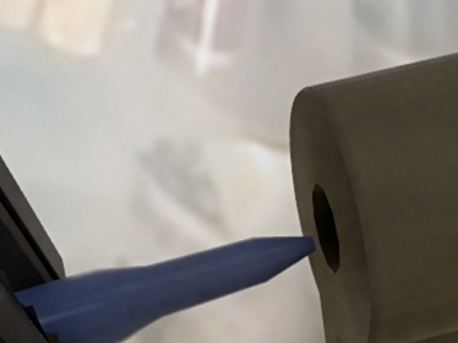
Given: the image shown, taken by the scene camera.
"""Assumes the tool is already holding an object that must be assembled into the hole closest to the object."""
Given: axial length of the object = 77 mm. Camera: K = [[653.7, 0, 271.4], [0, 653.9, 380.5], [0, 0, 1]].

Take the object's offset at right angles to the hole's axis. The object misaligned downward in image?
Yes
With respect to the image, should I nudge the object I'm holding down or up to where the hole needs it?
up
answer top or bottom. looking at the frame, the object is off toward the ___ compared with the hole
bottom
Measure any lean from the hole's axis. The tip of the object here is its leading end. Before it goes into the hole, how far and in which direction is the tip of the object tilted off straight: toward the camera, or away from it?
3° toward the camera
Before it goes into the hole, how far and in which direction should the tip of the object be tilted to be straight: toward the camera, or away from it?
3° away from the camera
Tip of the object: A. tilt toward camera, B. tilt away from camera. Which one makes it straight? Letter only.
B
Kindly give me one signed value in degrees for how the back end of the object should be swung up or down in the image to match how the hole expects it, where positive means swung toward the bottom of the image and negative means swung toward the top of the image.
-3°
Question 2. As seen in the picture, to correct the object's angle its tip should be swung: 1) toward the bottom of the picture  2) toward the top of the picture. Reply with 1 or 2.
1
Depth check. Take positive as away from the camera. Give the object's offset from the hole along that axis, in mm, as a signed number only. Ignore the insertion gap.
-5.3
